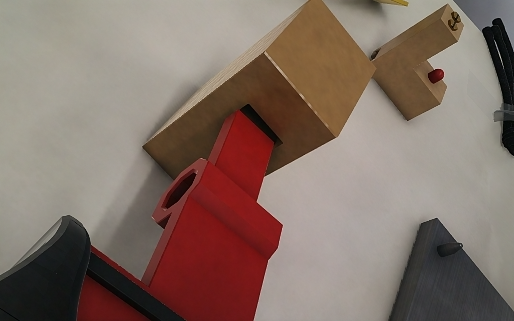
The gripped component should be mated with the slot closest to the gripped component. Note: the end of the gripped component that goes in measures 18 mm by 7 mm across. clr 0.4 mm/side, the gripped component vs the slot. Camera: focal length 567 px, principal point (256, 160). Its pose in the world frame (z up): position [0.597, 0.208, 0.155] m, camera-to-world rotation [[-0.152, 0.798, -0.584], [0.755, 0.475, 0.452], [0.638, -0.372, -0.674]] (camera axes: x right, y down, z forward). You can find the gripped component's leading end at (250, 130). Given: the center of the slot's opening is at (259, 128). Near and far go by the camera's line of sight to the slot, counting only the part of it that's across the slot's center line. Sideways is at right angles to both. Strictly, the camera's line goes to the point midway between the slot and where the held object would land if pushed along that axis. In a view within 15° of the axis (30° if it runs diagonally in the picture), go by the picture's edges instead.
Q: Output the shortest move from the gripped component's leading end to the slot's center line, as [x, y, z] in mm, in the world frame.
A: [0.6, 1.7, 0.9]

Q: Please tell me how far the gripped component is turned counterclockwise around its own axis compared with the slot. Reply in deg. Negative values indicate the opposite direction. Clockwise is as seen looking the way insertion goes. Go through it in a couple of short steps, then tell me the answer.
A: Across its leading end, its midline runs from (231, 113) to (267, 147)
Matched to the slot, that would run from (231, 113) to (267, 147)
So it's rolled about 0°
Answer: 0

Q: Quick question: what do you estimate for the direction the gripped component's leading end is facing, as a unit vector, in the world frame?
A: [-0.97, 0.20, -0.16]

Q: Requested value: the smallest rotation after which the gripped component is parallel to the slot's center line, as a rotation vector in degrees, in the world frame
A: [3, 9, -9]

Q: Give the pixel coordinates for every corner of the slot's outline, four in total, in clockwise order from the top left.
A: (234, 113), (248, 103), (283, 143), (269, 151)

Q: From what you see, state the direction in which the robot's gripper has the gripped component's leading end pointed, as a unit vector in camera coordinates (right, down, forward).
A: [0.20, -0.61, 0.77]

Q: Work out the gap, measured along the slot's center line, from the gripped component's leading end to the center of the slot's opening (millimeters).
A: 3.5 mm

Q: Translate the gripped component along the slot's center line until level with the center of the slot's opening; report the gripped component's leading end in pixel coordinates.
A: (254, 125)

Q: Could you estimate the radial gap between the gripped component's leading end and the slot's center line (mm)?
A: 2.0 mm
